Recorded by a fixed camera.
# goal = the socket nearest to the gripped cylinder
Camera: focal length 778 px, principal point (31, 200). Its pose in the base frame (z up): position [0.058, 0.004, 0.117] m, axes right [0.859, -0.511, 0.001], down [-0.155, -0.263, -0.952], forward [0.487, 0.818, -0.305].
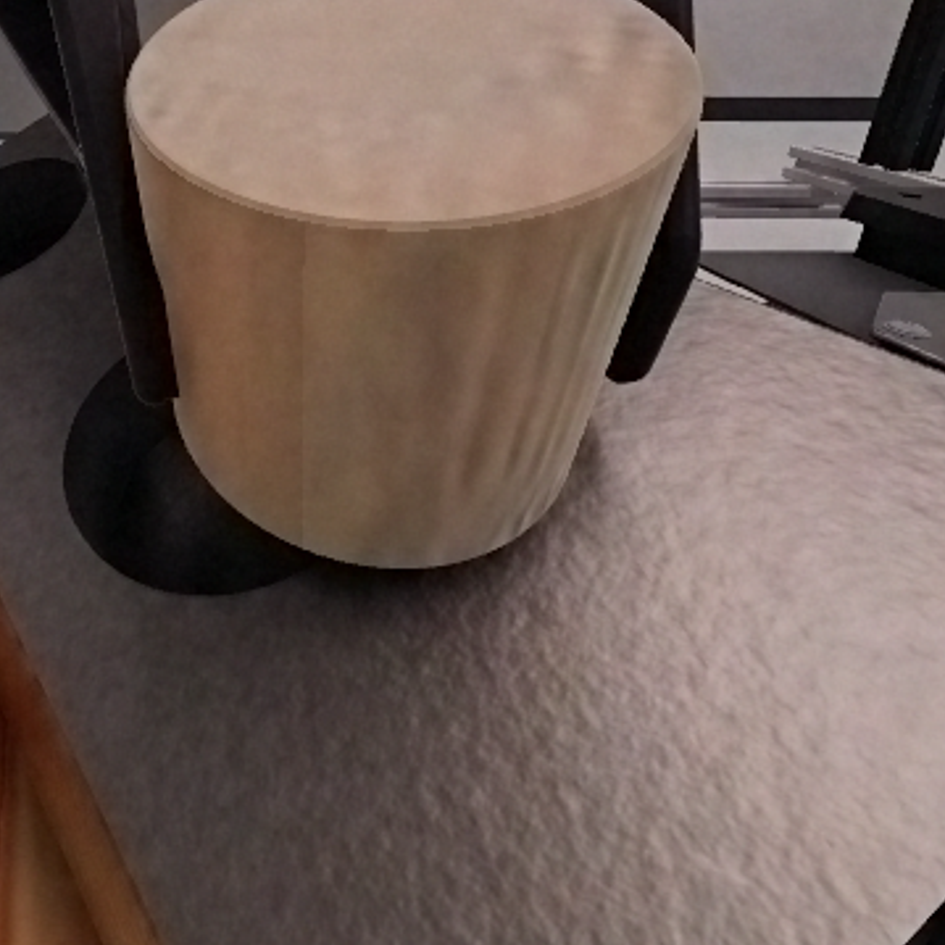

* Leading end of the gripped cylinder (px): (355, 392)
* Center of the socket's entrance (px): (211, 434)
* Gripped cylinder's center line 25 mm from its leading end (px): (374, 124)
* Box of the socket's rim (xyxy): [62, 315, 386, 595]
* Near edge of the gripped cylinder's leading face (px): (440, 570)
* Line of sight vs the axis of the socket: 39.6°
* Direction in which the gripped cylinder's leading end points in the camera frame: [0.21, 0.77, 0.60]
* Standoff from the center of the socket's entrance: 5.1 mm
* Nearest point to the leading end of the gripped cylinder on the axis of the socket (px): (194, 397)
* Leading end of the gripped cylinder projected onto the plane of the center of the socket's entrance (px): (368, 433)
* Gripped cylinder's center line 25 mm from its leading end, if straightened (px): (274, 130)
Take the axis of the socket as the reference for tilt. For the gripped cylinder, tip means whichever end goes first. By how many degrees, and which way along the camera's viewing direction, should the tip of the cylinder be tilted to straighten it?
5.4° toward the camera
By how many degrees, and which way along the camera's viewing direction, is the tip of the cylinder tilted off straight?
5.4° away from the camera
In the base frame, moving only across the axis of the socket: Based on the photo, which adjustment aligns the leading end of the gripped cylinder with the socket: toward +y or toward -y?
+y
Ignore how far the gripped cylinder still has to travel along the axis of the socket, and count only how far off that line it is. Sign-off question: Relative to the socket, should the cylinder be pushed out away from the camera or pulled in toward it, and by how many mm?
Out away from the camera, 4.6 mm
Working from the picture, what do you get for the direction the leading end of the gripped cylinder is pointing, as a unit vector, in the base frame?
[0.36, 0.19, -0.92]
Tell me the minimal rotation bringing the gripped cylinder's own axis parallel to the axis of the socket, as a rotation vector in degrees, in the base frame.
[-9, -7, -5]
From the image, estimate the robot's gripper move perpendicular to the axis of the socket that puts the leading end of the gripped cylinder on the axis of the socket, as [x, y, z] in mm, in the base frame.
[-6.9, 10.3, -3.7]
